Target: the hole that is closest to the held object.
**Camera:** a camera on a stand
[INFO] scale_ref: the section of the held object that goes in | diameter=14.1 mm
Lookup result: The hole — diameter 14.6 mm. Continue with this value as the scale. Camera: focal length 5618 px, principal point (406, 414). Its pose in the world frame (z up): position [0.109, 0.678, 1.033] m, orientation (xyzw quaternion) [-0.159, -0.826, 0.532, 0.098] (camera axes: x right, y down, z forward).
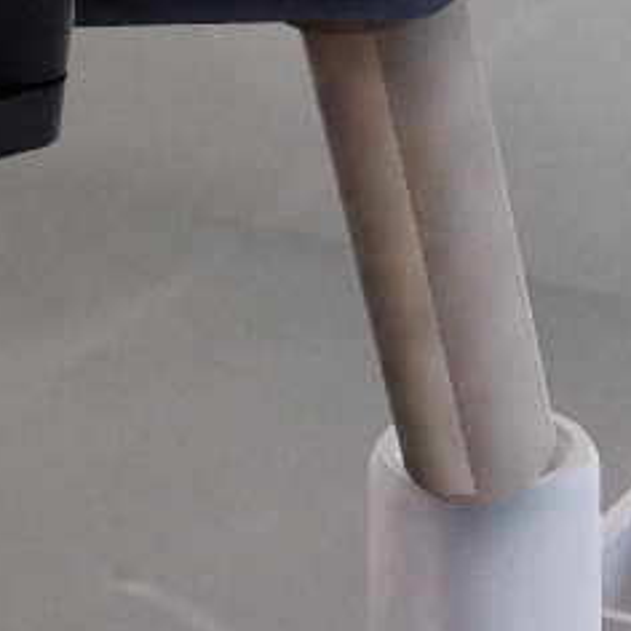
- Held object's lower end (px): (482, 474)
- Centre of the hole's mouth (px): (484, 446)
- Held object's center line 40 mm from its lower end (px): (393, 72)
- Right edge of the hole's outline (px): (571, 445)
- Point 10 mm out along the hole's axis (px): (484, 342)
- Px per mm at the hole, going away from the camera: 4.8
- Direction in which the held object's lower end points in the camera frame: [0.19, 0.84, 0.52]
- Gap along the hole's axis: 2 mm
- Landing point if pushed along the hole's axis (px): (482, 496)
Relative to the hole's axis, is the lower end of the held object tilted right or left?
Right
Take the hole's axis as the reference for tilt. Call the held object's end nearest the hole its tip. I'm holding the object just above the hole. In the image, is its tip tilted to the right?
Yes
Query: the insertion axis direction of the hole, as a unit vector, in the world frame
[0.00, 0.00, -1.00]
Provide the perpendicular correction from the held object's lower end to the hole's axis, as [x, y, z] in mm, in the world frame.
[-4.1, -9.6, 0.0]
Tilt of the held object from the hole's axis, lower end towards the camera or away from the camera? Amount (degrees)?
Away, 7°
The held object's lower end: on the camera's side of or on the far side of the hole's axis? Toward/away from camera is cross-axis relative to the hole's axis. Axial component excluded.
Camera's side
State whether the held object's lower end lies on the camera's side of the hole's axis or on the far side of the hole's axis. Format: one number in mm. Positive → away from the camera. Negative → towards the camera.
-10
